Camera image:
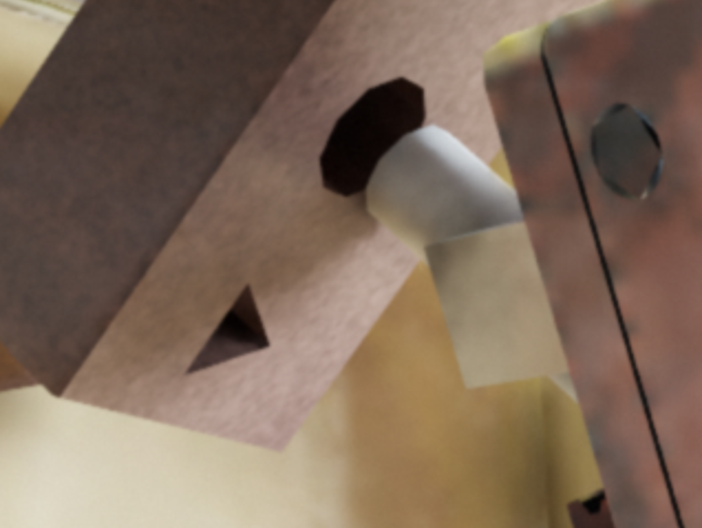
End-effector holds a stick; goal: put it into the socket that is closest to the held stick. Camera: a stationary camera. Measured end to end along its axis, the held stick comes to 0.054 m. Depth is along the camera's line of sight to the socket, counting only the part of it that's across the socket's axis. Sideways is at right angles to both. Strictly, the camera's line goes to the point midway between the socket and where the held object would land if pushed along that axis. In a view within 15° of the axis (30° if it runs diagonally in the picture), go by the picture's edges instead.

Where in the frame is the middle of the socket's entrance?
(373,137)
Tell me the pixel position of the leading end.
(408,172)
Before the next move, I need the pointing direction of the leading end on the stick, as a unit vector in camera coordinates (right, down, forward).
[-0.62, -0.60, 0.51]
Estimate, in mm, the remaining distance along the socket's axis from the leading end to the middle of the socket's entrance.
0.7 mm
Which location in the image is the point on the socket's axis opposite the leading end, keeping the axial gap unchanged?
(377,141)
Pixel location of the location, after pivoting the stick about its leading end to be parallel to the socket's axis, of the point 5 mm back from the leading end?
(438,197)
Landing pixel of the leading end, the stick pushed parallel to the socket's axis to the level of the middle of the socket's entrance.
(404,168)
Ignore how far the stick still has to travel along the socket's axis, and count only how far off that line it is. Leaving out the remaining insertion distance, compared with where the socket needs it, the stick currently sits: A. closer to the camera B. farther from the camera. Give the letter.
B
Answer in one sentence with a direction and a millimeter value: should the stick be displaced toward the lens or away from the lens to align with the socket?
It should be displaced 8.7 mm toward the lens.
